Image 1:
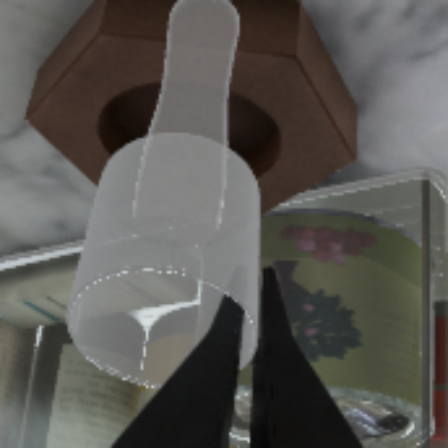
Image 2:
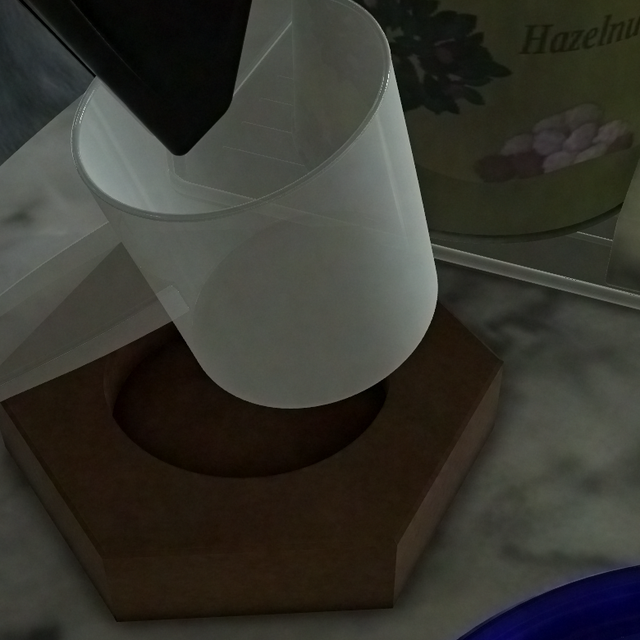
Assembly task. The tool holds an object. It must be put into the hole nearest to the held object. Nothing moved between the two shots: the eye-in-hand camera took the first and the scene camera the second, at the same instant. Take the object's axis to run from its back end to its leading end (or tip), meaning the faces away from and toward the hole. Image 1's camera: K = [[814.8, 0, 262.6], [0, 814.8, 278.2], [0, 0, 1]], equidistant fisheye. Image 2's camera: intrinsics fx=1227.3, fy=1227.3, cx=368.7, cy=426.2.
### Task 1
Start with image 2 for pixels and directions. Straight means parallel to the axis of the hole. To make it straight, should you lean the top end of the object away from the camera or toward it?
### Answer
away

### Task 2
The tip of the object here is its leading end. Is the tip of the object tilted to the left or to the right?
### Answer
The tip is tilted to the right.

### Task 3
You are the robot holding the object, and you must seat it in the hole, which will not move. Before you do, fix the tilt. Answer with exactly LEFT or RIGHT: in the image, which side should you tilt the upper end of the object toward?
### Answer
RIGHT

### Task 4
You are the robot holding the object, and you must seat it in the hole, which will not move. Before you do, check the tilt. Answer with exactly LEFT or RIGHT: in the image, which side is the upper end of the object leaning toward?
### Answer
LEFT

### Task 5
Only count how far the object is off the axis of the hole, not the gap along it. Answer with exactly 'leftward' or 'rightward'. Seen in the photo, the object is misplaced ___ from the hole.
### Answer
rightward

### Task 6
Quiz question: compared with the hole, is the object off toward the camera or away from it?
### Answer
Away from it
